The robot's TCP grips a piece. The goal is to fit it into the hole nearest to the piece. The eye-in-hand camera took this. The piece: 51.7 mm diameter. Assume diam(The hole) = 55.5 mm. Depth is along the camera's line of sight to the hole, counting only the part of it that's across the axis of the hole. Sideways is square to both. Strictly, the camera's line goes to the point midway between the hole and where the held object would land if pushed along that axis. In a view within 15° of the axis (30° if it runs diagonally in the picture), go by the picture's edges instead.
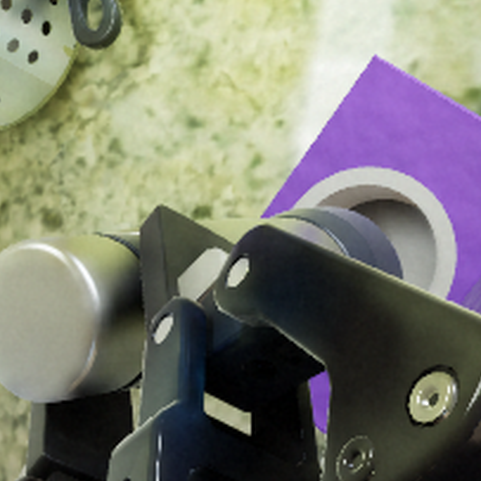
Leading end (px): [330, 285]
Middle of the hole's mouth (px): [361, 258]
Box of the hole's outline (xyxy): [291, 184, 437, 332]
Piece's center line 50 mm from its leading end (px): [260, 293]
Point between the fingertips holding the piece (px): [134, 302]
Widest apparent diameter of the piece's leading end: 155 px
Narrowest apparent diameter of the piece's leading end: 143 px
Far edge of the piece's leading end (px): [266, 255]
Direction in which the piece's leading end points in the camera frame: [0.50, -0.05, 0.86]
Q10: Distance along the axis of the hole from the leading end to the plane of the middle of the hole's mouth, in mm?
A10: Unclear at this size: about 10 to 42 mm. A closer look would settle it.
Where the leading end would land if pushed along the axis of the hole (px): [358, 295]
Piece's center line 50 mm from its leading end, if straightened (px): [274, 264]
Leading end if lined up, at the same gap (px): [333, 243]
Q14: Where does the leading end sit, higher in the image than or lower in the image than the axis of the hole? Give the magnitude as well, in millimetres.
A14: Lower, 13.2 mm
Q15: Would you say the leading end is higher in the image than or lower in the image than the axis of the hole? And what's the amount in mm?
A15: Lower, 13.2 mm
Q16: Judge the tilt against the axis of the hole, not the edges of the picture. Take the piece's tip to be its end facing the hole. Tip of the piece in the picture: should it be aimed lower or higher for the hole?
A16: lower
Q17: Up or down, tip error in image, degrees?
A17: Up 10°
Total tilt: 10 deg
